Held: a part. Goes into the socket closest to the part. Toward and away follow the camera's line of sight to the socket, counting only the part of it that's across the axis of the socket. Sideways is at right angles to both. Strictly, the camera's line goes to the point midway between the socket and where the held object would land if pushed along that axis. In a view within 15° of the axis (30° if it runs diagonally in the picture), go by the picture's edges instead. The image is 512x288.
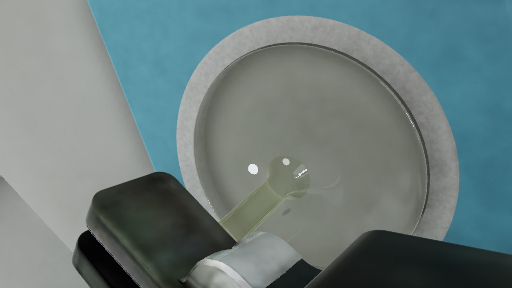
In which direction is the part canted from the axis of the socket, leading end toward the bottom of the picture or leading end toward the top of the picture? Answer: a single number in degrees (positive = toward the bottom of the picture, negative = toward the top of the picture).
0
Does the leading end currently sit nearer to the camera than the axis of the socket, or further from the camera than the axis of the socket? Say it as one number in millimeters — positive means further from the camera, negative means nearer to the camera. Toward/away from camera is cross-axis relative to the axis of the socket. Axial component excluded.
-1.6
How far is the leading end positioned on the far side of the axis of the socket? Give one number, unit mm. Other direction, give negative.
-1.6
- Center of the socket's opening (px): (297, 168)
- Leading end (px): (297, 168)
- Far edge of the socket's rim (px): (230, 232)
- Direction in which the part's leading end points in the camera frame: [0.45, -0.30, 0.84]
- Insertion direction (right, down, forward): [0.45, -0.31, 0.84]
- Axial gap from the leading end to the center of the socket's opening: 2.3 mm
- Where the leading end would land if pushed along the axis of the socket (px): (300, 166)
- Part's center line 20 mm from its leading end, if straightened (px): (273, 192)
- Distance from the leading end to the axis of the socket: 1.6 mm
